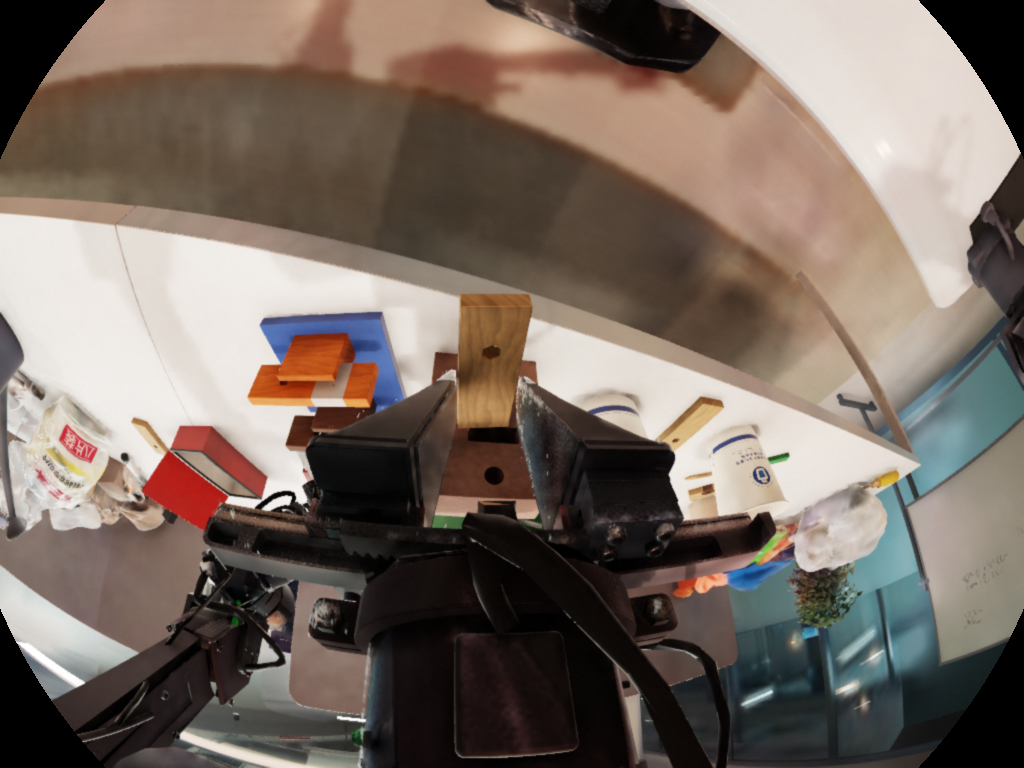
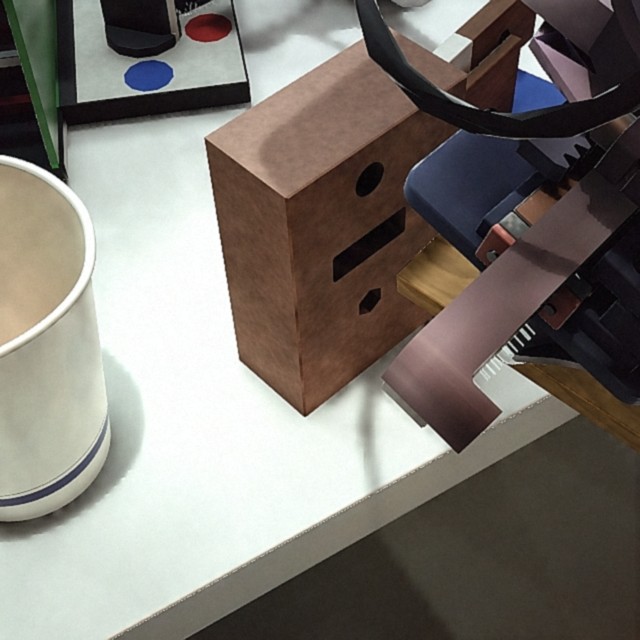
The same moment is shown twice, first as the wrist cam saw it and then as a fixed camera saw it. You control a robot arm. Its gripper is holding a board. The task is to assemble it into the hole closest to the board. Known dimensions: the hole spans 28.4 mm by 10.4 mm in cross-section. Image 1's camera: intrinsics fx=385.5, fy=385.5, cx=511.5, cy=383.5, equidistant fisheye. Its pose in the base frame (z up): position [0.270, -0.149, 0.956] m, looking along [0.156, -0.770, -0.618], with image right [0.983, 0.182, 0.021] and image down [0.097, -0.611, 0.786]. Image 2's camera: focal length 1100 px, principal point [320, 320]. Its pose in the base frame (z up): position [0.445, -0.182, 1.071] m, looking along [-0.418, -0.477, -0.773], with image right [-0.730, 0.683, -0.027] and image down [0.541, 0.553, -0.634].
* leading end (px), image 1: [482, 421]
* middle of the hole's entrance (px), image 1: [493, 434]
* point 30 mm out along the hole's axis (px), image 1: [502, 403]
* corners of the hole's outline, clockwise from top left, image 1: [468, 424], [518, 428], [519, 444], [467, 440]
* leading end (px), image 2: [426, 253]
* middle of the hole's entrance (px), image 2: [369, 244]
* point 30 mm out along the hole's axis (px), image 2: [449, 303]
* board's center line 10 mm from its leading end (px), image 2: [454, 271]
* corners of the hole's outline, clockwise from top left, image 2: [332, 258], [405, 205], [405, 230], [333, 283]
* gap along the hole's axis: 14 mm
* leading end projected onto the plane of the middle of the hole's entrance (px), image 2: [389, 227]
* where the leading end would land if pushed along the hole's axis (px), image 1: [479, 435]
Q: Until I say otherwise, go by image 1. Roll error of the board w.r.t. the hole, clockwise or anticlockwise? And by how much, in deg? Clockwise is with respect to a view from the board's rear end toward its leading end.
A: 5° anticlockwise
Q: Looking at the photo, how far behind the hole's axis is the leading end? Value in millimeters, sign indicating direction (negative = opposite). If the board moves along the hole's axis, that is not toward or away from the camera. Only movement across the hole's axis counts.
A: -3
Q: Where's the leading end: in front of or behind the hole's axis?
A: in front
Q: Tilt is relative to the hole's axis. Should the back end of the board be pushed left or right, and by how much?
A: Right, 4°
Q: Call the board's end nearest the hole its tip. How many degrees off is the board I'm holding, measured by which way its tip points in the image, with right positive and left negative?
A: 4°
